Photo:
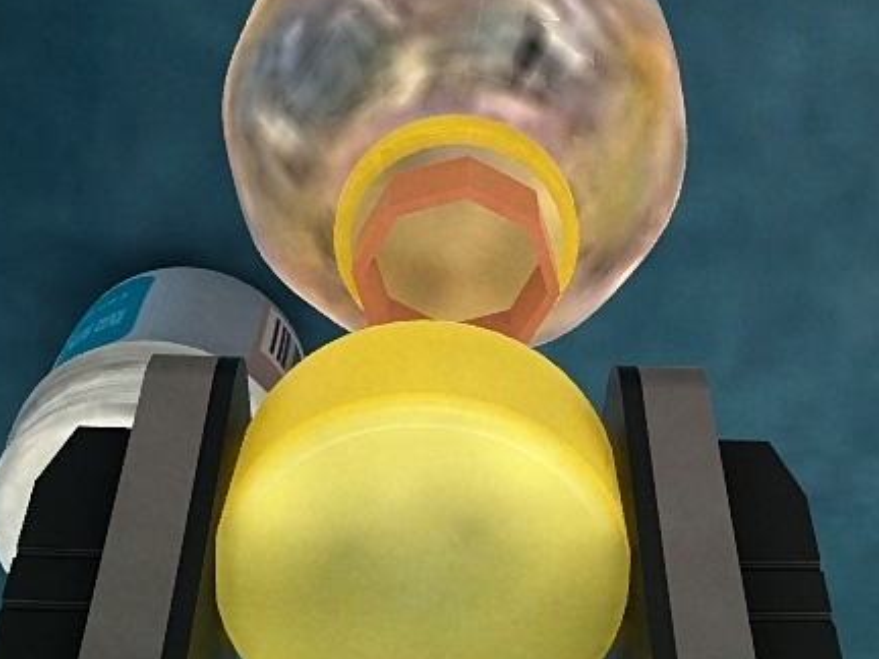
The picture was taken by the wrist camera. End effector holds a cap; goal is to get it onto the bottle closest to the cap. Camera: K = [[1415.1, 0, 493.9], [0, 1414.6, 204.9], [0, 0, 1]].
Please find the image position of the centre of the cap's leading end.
(427, 481)

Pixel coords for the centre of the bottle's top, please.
(456, 283)

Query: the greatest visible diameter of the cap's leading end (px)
374 px

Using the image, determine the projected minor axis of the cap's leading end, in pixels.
320 px

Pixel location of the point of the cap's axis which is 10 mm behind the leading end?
(423, 558)

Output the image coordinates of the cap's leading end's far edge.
(425, 635)

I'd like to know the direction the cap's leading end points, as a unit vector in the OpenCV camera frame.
[-0.01, -0.37, 0.93]

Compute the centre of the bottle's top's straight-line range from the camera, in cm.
16.3 cm

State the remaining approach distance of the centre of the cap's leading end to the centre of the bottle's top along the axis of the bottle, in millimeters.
52.4 mm

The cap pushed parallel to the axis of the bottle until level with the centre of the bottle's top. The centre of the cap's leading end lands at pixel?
(436, 218)

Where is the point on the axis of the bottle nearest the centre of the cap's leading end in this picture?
(456, 566)

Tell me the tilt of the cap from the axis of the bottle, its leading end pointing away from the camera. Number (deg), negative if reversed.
1

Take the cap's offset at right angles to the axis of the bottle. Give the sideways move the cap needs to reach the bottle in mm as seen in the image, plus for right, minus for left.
+2.4 mm

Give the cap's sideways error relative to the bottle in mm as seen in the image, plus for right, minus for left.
-2.4 mm

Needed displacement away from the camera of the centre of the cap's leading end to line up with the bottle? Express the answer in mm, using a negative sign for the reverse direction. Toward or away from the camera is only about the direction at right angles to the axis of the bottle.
8.0

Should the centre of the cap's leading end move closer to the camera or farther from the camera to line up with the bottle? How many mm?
farther, 8.0 mm
